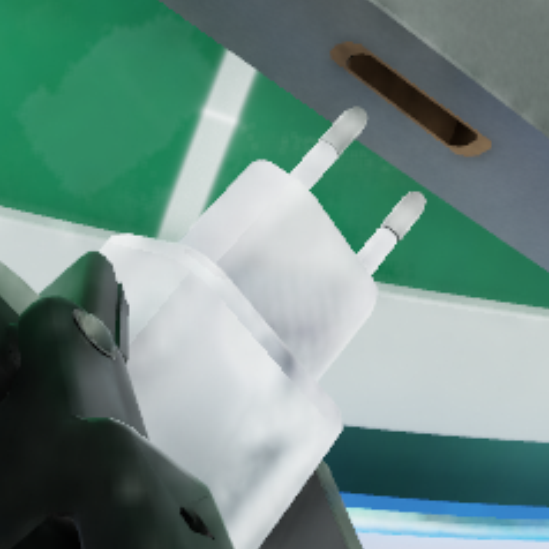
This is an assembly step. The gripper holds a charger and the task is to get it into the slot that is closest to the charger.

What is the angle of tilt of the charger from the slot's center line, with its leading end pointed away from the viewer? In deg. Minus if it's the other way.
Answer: 5

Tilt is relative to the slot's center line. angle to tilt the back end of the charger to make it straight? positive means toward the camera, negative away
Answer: -5°
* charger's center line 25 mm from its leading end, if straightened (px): (330, 290)

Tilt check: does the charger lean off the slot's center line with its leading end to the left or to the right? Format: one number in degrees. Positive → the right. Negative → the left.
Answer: 14

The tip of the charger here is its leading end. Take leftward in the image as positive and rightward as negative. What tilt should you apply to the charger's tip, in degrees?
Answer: 14°
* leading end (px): (391, 154)
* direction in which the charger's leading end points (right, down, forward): [0.57, -0.62, 0.53]
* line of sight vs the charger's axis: 61 degrees
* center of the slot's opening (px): (412, 101)
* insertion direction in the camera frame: [0.38, -0.79, 0.49]
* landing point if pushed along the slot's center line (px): (414, 103)
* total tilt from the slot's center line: 15 degrees
